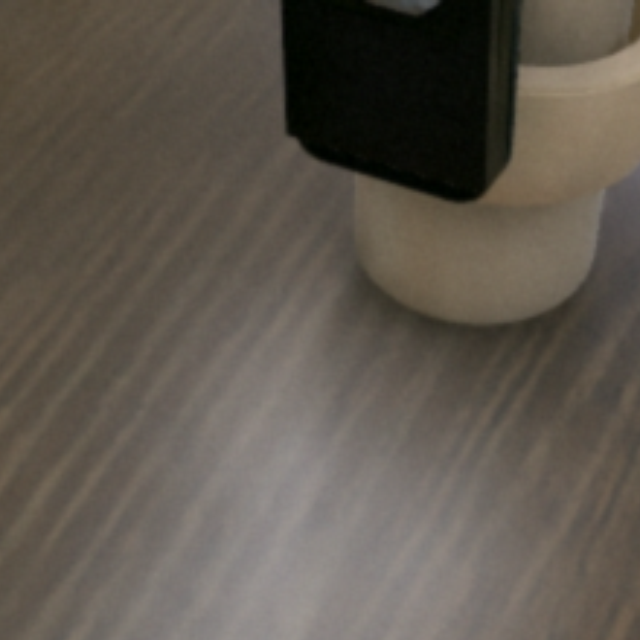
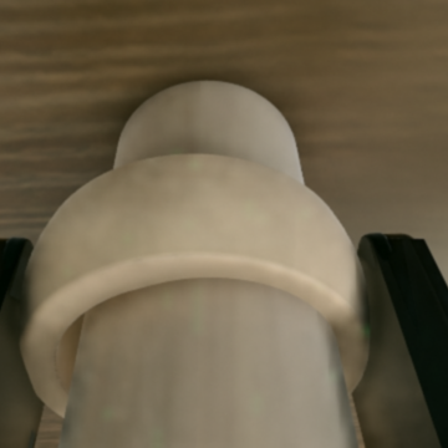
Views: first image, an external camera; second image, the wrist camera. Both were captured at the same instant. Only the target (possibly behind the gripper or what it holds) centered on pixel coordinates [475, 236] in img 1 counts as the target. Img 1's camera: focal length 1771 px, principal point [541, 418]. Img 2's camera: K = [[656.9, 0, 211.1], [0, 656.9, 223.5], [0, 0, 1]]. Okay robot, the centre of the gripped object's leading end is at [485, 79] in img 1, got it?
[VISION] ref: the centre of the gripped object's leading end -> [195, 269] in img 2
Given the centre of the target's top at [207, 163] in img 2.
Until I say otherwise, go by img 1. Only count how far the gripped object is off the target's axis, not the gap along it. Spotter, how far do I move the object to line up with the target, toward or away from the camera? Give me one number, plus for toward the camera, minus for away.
-2 mm

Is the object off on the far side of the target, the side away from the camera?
No

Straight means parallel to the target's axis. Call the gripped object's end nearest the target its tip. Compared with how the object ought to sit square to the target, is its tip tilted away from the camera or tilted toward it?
Away from the camera

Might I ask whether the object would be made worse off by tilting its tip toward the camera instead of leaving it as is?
No

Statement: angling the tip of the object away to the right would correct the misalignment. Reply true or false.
true

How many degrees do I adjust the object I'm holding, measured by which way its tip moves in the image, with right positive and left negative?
6°

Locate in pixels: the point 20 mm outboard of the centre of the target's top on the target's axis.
[486, 107]

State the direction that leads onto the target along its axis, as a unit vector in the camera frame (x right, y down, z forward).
[-0.09, 0.65, 0.75]

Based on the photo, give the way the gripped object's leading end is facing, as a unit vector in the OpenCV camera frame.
[-0.20, 0.62, 0.76]

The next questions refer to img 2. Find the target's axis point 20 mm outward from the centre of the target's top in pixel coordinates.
[207, 241]

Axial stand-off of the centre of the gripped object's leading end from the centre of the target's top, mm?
25 mm

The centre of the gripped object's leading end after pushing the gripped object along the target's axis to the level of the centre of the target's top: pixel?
[196, 165]

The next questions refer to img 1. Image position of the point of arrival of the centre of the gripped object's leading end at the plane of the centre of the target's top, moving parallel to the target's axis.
[471, 246]
